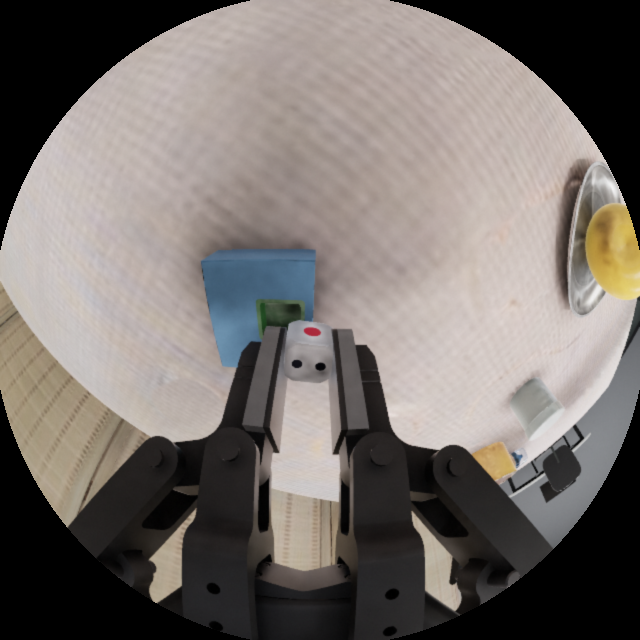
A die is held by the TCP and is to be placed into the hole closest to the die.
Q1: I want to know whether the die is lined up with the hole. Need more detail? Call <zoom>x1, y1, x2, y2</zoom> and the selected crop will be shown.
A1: <zoom>220, 240, 410, 430</zoom>
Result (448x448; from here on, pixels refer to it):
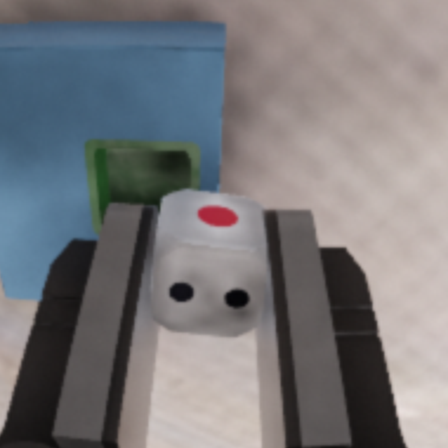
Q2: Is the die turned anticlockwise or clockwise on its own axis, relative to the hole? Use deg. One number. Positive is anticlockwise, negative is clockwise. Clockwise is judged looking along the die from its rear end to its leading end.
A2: -7
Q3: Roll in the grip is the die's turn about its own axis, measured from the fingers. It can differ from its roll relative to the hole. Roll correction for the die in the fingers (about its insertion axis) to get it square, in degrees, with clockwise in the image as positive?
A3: -7°
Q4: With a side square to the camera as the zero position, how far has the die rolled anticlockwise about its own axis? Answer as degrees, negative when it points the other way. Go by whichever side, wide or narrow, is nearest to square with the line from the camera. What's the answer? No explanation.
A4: -7
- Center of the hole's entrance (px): (143, 191)
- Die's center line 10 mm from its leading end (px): (209, 272)
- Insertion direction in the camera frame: [-0.01, -0.51, 0.86]
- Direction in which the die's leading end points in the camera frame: [-0.03, -0.46, 0.89]
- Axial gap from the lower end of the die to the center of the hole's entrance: 12.8 mm
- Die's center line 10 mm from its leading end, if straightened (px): (208, 275)
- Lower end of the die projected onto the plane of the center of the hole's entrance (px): (212, 193)
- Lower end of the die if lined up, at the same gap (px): (132, 232)
